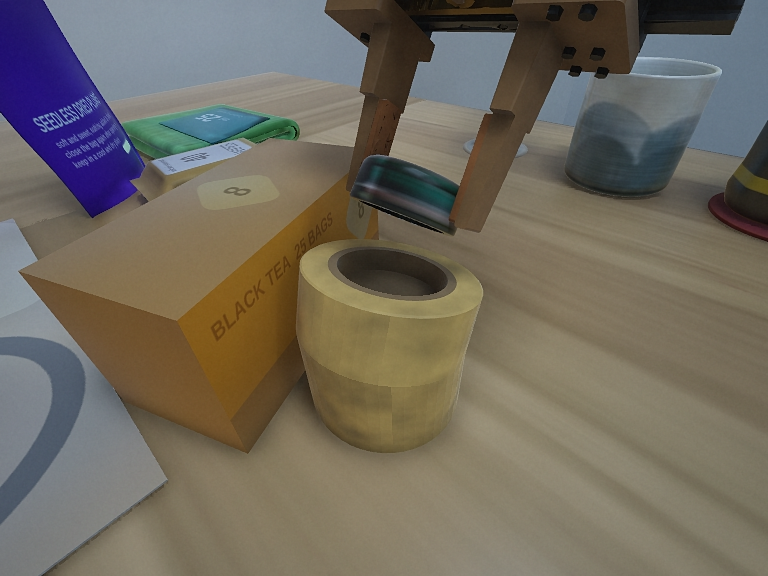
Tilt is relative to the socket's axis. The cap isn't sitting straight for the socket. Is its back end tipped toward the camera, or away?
Away
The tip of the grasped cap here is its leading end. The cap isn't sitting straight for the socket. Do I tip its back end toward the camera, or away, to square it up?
Toward
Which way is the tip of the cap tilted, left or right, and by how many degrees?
Left, 11.0 degrees
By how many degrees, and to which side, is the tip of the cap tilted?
11.0° to the left
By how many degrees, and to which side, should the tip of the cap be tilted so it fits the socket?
11.0° to the right
